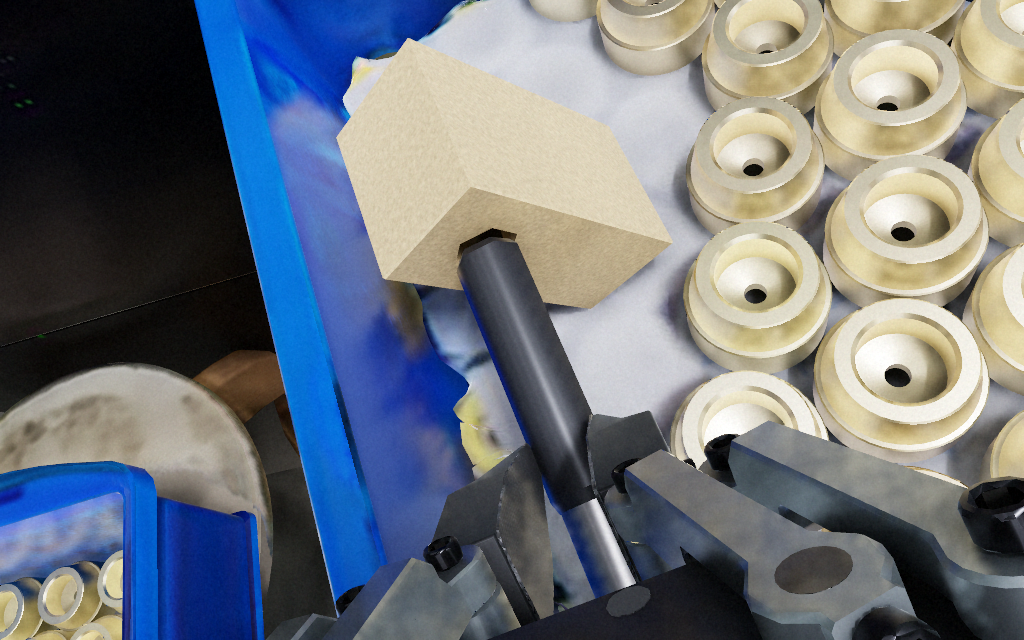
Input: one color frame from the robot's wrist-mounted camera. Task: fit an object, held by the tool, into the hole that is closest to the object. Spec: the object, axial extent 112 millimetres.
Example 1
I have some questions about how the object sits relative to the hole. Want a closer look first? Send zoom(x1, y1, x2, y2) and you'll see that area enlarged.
zoom(320, 180, 660, 520)
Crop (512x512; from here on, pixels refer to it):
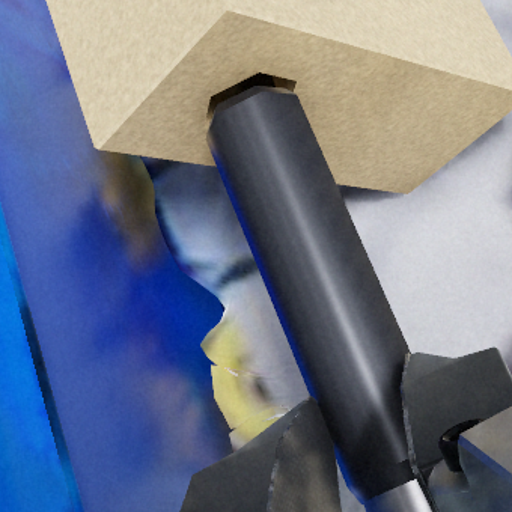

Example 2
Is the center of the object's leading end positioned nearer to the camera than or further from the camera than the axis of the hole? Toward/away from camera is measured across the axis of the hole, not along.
Nearer

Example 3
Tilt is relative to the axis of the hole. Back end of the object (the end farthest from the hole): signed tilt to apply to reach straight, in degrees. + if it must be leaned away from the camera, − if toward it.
-8°

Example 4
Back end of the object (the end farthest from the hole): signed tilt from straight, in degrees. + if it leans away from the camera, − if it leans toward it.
8°

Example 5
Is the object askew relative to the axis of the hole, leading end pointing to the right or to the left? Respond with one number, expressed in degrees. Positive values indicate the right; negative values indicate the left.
-1

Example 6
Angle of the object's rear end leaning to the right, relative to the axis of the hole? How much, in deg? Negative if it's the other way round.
1

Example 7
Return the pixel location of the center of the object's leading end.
[246, 106]

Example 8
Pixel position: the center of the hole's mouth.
[249, 104]

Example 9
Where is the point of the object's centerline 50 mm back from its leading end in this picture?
[364, 385]

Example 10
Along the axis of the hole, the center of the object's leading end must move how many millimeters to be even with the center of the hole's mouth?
1.2 mm

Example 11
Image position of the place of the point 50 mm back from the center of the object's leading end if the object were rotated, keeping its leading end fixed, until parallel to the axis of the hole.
[357, 376]

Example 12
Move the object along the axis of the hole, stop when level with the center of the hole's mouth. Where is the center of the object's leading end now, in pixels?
[244, 100]

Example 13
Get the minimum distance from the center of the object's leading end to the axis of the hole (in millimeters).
2.0 mm
